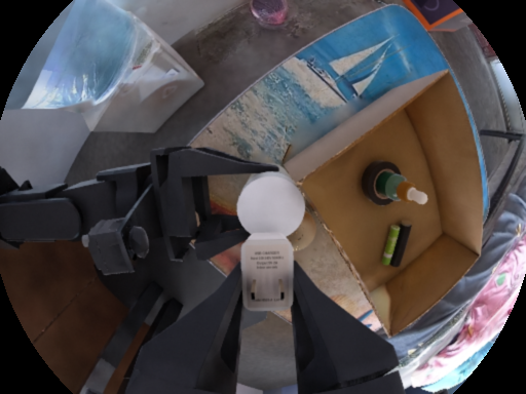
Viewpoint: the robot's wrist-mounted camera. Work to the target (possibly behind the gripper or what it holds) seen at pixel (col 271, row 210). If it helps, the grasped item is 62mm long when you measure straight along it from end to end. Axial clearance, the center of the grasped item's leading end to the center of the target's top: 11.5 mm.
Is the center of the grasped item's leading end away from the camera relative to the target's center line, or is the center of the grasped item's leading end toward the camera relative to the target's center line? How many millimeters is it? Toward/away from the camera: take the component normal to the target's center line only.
away, 34.0 mm
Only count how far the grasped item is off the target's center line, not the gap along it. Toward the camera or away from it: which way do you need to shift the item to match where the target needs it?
Toward
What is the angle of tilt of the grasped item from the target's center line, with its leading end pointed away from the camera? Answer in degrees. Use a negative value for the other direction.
22
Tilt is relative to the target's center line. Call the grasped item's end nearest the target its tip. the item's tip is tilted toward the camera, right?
no
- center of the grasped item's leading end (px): [267, 258]
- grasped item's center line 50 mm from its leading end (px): [267, 279]
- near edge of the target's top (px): [270, 176]
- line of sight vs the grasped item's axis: 12°
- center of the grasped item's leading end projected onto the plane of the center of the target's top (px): [267, 250]
